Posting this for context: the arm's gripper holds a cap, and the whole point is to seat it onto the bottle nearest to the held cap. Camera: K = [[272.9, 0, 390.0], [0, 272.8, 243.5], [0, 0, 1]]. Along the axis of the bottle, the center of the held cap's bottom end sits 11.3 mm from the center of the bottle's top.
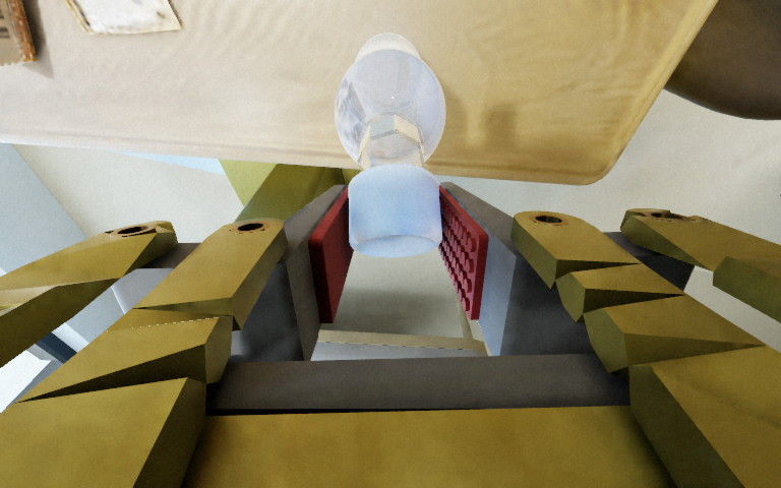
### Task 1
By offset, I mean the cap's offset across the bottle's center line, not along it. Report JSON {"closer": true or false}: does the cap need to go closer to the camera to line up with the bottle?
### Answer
{"closer": true}
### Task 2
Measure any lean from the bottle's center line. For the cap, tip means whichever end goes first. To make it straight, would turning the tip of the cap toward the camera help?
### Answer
No
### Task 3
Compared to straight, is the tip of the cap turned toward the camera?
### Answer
Yes
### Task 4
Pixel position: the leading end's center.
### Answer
(393,187)
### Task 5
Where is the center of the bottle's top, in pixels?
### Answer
(392,165)
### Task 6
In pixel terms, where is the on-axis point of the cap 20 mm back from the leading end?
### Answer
(395,240)
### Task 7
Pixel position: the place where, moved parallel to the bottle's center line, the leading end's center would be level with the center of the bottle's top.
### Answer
(392,173)
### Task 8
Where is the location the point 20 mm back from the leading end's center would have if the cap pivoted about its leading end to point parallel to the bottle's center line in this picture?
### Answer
(394,219)
